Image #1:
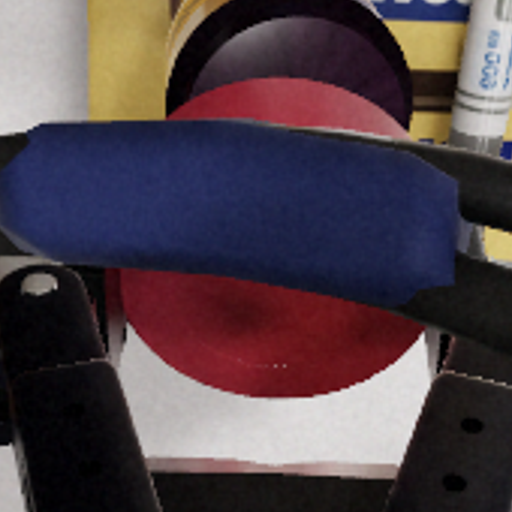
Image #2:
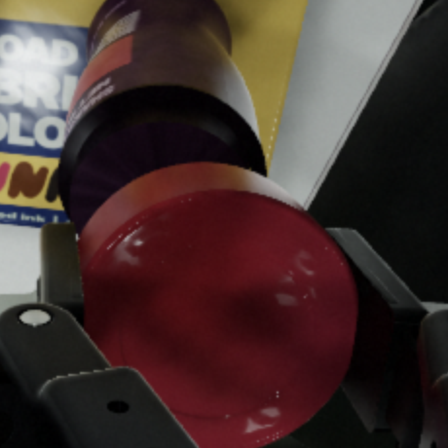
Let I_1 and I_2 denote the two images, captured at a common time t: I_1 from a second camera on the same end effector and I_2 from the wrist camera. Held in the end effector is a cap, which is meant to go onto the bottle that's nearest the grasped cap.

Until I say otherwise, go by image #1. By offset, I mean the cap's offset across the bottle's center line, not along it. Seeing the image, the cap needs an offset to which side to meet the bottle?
The right
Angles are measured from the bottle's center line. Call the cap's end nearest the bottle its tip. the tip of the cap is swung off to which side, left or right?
right
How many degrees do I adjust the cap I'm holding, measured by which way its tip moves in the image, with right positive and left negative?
-8.9°
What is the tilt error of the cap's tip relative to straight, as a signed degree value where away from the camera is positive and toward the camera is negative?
-12.5°
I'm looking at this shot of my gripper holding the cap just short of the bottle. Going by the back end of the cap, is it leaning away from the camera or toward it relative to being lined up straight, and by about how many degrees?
Away from the camera, 12.5°
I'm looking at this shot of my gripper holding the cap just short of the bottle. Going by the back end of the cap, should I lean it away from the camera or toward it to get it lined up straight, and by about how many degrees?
Toward the camera, 12.5°
